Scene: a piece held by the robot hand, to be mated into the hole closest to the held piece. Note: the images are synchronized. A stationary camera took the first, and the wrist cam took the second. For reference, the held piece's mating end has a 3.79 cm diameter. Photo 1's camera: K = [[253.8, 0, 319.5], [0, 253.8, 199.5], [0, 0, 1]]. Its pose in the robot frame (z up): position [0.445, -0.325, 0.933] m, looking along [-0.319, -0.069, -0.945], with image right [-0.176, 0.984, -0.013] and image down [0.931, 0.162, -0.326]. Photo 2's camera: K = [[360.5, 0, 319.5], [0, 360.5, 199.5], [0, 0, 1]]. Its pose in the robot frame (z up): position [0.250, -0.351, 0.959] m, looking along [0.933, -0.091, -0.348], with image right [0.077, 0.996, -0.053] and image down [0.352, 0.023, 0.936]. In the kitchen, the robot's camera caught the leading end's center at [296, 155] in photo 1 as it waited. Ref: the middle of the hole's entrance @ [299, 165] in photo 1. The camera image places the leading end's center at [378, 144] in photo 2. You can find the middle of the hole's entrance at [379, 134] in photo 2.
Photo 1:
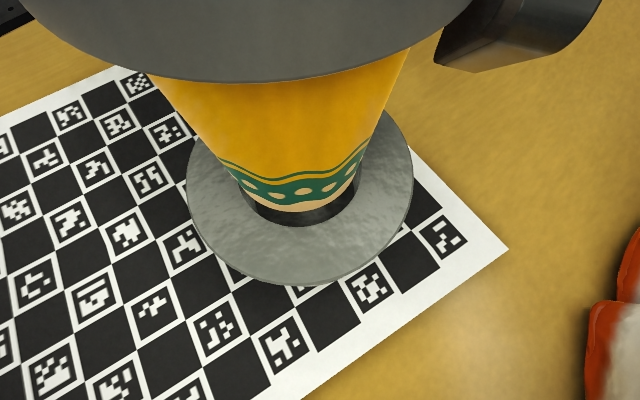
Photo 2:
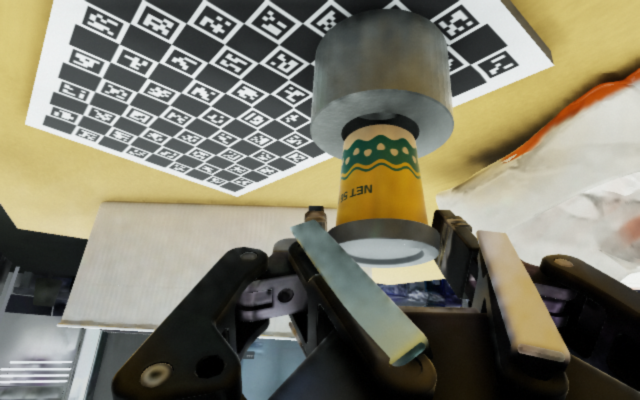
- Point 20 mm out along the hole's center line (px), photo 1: [291, 127]
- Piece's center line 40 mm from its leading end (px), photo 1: [275, 3]
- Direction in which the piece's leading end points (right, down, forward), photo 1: [-0.01, 0.38, 0.93]
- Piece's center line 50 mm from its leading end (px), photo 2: [381, 240]
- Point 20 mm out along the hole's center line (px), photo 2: [379, 170]
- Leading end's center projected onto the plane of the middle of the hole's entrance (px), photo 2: [378, 134]
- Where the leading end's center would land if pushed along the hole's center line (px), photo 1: [298, 164]
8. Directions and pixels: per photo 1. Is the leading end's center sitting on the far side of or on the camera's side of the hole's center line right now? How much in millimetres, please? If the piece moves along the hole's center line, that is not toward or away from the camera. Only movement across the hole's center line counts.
Far side, 0.5 mm
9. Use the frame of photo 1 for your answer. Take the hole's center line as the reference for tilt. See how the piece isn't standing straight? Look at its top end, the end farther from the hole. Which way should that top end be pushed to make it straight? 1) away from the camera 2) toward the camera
2
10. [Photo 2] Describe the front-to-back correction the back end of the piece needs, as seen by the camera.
Leaning away from the camera
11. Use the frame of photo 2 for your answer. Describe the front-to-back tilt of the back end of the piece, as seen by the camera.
Leaning toward the camera
